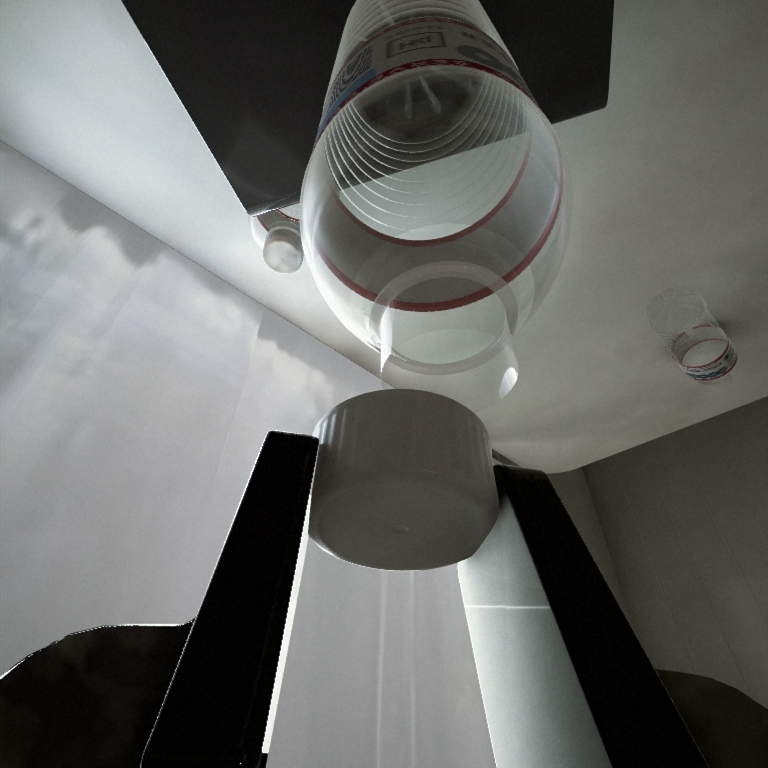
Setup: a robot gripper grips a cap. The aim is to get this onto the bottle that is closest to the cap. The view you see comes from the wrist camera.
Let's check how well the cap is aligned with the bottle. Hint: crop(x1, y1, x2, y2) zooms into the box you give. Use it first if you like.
crop(170, 210, 570, 610)
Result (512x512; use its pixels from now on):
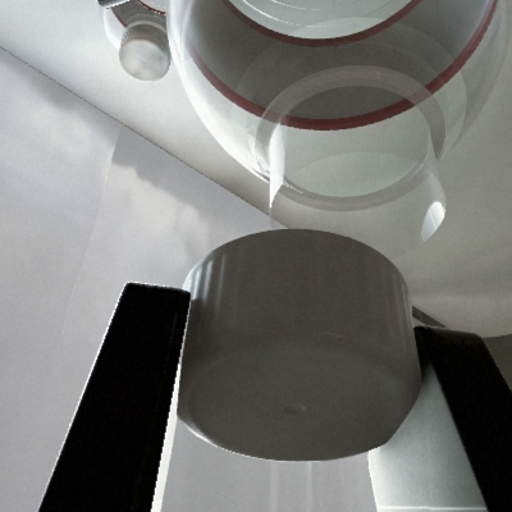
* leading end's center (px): (294, 311)
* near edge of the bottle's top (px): (348, 70)
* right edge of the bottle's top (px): (447, 144)
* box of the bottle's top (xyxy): [254, 71, 447, 214]
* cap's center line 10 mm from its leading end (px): (294, 385)
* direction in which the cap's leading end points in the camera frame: [0.03, -0.68, 0.73]
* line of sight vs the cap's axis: 52°
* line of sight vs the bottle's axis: 43°
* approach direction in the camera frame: [0.01, -0.76, 0.64]

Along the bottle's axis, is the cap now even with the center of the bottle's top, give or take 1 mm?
no
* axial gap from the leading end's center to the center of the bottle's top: 27.4 mm
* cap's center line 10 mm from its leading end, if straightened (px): (296, 390)
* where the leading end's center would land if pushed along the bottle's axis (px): (291, 155)
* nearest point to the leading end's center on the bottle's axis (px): (367, 308)

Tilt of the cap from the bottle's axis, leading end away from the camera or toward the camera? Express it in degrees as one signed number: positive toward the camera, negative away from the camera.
-7

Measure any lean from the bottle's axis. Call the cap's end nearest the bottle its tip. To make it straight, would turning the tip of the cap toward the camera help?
Yes
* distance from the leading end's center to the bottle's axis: 8.7 mm
